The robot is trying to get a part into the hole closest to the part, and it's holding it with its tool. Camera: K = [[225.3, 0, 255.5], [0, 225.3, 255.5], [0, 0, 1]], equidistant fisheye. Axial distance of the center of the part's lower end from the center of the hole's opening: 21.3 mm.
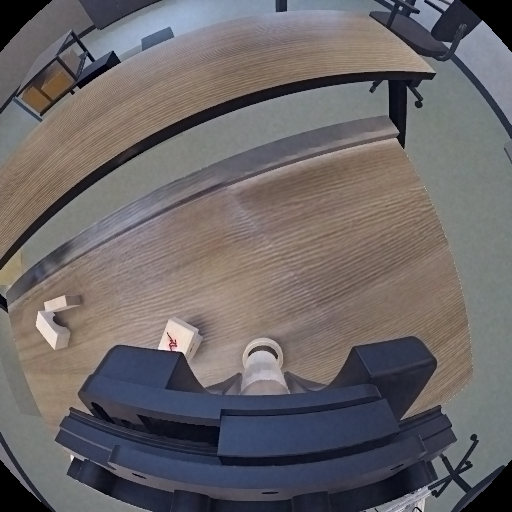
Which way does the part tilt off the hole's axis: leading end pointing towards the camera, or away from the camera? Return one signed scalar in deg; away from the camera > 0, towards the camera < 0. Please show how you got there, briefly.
If it were straight, the part would be seen about 21° from end-on
It's seen about 14° from end-on
Its rear end leans 21 - 14 = 7° towards the camera, so its leading end points away from the camera
Answer: 7
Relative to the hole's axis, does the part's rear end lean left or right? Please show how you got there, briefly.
Leading end at [261, 365]
50 mm back along its center line: [262, 381]
If it were straight, that would be at [259, 388]
The difference has a component of 3.0 px right
At about 1.37 px/mm, that's 3.0 / 1.37 = 2.2 mm
Its rear end leans asin(2.2 / 50) = 3° that way, so its leading end points left
Answer: right
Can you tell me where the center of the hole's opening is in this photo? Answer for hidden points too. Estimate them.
[262, 360]
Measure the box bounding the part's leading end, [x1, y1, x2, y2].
[245, 350, 277, 380]
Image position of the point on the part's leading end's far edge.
[260, 380]
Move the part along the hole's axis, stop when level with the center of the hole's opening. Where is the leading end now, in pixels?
[262, 358]
